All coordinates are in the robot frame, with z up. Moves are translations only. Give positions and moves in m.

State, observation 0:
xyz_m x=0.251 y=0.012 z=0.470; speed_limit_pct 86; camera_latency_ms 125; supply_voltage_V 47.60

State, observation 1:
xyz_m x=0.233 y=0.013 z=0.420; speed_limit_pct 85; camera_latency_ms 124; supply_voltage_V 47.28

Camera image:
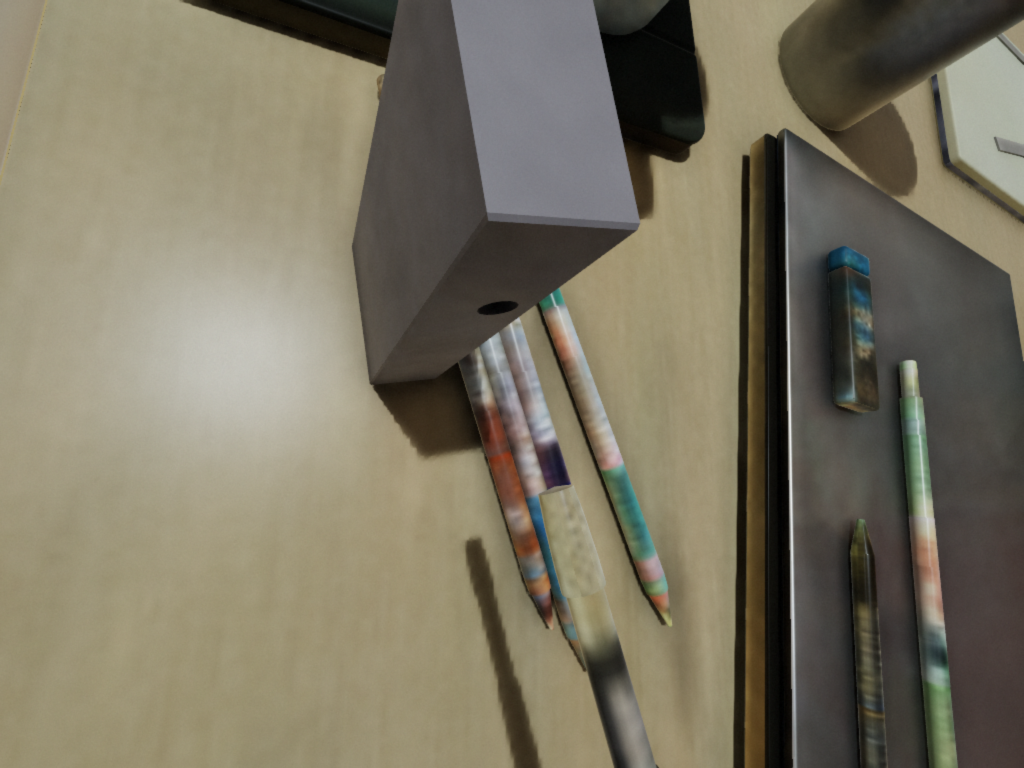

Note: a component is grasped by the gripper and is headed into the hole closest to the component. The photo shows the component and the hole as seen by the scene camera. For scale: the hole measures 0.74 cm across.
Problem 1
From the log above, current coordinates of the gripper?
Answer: x=0.233 y=0.013 z=0.420
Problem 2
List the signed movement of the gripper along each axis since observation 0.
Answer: x=-0.018 y=0.001 z=-0.050
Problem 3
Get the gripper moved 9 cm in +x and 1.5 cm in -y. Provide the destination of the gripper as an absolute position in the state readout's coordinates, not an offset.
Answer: x=0.323 y=-0.002 z=0.420
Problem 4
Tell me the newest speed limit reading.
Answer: 85%
